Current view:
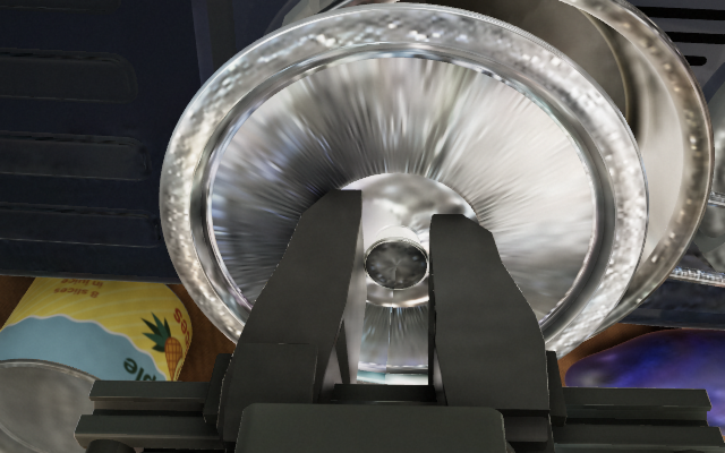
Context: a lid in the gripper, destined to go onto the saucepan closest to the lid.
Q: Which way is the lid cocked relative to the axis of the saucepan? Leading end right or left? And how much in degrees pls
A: right, 1 degree

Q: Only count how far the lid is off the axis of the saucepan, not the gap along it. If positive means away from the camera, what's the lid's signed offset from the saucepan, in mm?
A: +5.7 mm

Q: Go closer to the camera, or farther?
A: Closer.

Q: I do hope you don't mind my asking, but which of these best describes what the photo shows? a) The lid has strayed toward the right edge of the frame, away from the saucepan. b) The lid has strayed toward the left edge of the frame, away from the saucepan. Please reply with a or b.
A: b

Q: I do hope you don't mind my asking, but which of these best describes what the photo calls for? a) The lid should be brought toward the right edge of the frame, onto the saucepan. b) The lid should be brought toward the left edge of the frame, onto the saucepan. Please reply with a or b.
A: a
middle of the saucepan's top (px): [462, 208]
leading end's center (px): [398, 234]
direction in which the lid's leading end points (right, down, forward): [0.07, -0.59, 0.80]
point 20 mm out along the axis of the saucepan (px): [468, 269]

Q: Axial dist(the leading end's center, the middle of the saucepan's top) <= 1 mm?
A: yes
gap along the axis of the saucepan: 0.9 mm
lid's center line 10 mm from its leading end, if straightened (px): [397, 264]
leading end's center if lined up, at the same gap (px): [463, 210]
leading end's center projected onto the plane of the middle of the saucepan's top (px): [398, 232]
